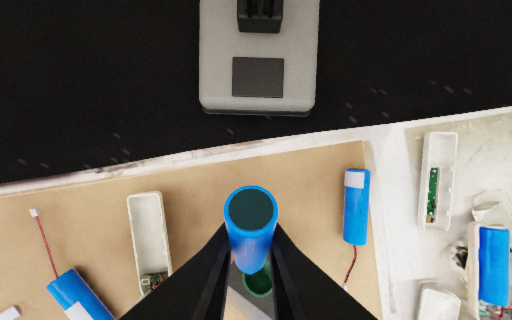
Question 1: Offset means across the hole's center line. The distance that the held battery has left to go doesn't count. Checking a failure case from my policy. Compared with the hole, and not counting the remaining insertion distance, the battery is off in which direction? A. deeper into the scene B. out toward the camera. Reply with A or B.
A
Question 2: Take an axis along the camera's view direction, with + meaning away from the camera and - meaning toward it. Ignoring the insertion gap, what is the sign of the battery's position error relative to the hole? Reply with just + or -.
+
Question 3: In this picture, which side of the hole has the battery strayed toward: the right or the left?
It has strayed toward the left.
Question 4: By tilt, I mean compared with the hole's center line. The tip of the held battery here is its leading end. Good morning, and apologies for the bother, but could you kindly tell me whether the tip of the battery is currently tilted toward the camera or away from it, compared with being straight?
Away
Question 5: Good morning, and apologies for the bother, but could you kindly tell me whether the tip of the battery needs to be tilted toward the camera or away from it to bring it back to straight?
Toward
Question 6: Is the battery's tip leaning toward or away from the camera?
It's leaning away from the camera.
